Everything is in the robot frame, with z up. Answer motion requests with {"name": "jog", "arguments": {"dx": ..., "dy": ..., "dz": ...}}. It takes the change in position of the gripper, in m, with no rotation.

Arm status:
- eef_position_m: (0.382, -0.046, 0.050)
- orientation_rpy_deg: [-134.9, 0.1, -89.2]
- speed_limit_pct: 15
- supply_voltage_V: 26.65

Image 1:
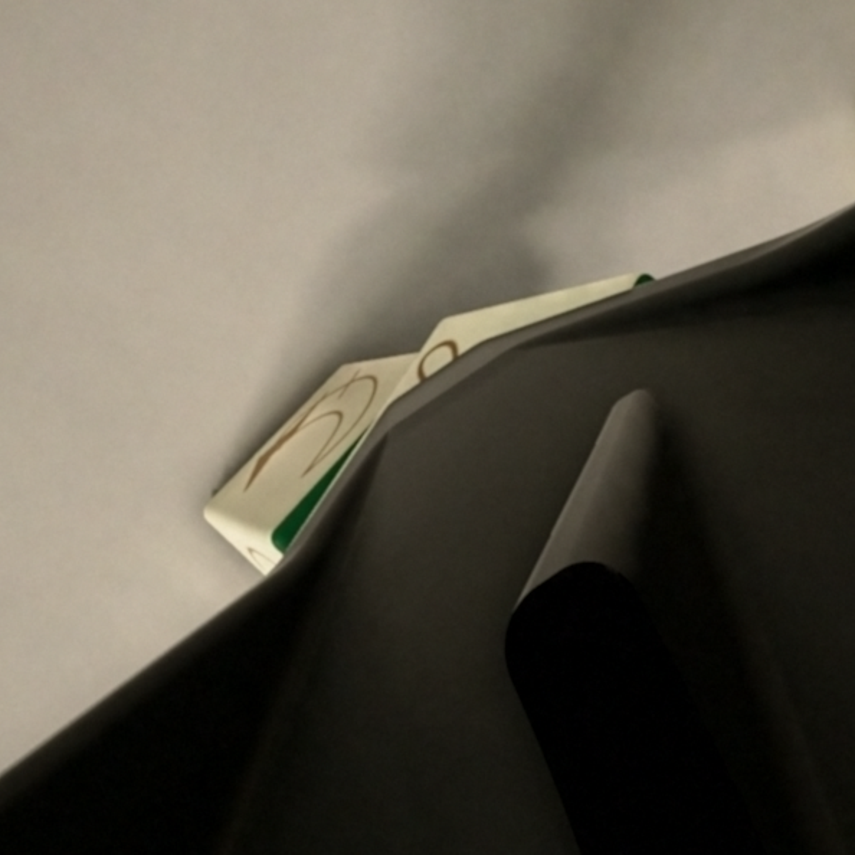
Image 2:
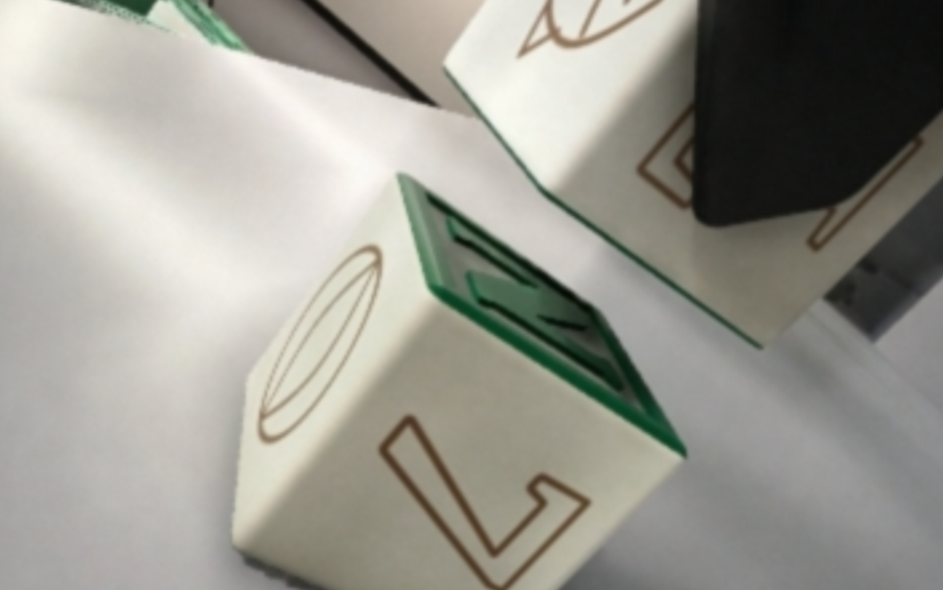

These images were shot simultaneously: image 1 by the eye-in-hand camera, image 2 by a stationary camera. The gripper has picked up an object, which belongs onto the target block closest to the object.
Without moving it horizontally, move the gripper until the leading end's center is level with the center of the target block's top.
{"name": "jog", "arguments": {"dx": 0.000, "dy": 0.000, "dz": -0.010}}
